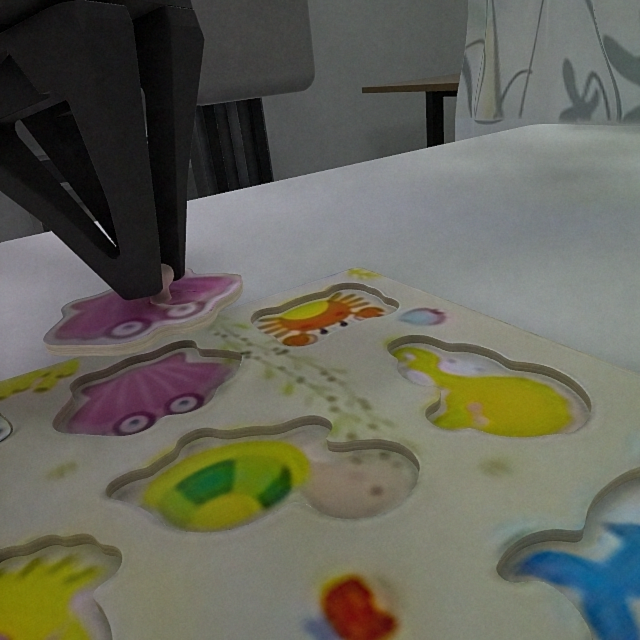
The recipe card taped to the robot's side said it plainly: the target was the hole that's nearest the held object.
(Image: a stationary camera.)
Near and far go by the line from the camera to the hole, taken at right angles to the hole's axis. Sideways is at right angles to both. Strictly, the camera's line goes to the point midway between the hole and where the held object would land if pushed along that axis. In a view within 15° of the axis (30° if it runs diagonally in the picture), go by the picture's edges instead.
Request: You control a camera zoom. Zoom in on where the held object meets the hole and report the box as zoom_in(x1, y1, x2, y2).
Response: zoom_in(0, 200, 360, 560)
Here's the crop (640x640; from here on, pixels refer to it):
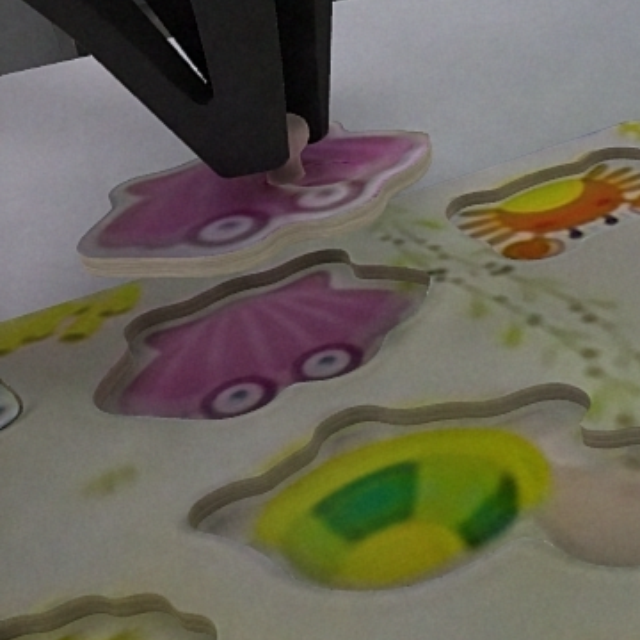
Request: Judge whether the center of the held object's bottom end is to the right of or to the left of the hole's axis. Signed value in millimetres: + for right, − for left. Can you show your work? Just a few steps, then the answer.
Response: Lower end at (268, 199), hole at (270, 328)
Gap along the axis ≈ 27.1 mm
Pushed straight in, it lands at (302, 321)
Its miss has a component of 32.4 px right
Scale that way ≈ 5.25 px/mm
Offset = 32.4 / 5.25 = 6.2 mm
Answer: +6.2
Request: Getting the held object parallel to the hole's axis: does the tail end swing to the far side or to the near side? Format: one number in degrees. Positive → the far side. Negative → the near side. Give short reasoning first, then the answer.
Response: If it were straight, the held object would be seen about 69° from end-on
It's seen about 69° from end-on
Its tail end leans 69 - 69 = 0°
Answer: 0
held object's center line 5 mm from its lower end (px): (261, 175)
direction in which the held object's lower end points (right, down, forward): [0.12, 0.89, 0.43]
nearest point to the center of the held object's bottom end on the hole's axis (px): (234, 206)
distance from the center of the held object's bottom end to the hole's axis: 6.2 mm
